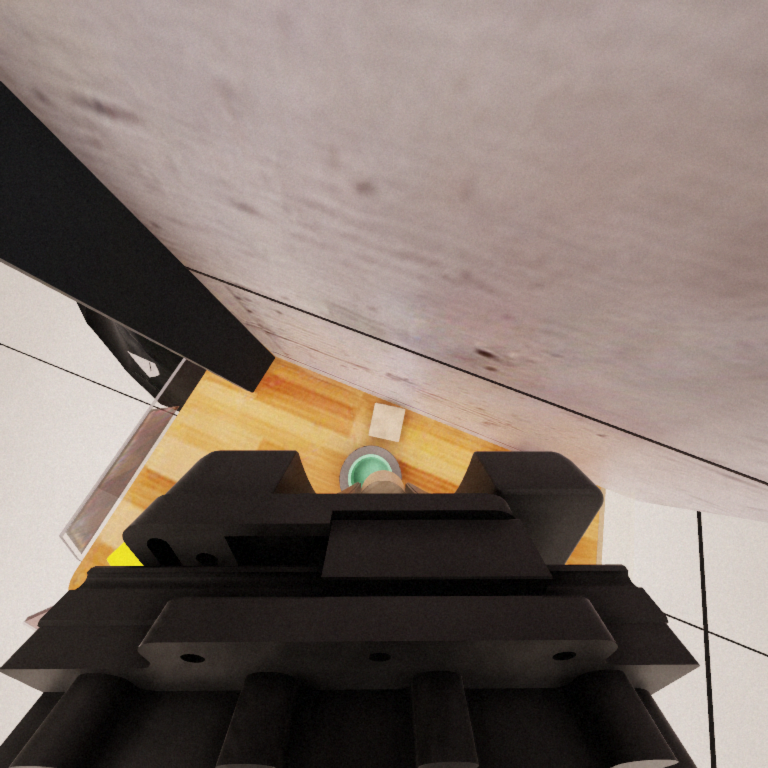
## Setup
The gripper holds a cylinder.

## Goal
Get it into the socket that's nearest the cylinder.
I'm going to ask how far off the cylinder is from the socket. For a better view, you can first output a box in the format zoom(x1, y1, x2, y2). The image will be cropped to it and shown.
zoom(320, 440, 450, 570)
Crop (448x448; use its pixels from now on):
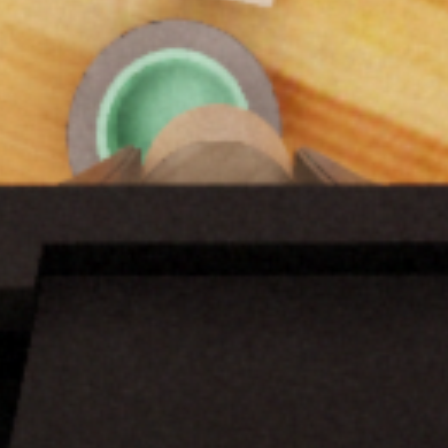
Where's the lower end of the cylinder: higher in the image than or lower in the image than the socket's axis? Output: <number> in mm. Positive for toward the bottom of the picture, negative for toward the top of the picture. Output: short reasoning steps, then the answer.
Leading end at (217, 183), socket at (174, 129)
Gap along the axis ≈ 30.9 mm
Pushed straight in, it lands at (218, 165)
Its miss has a component of 35.4 px toward the bottom of the picture
Scale that way ≈ 4.53 px/mm
Offset = 35.4 / 4.53 = 7.8 mm
So: +7.8
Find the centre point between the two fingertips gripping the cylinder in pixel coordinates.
(212, 166)
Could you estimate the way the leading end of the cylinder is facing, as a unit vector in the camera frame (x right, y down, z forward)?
[0.00, 0.16, 0.99]
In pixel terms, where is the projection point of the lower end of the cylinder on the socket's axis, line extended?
(165, 141)
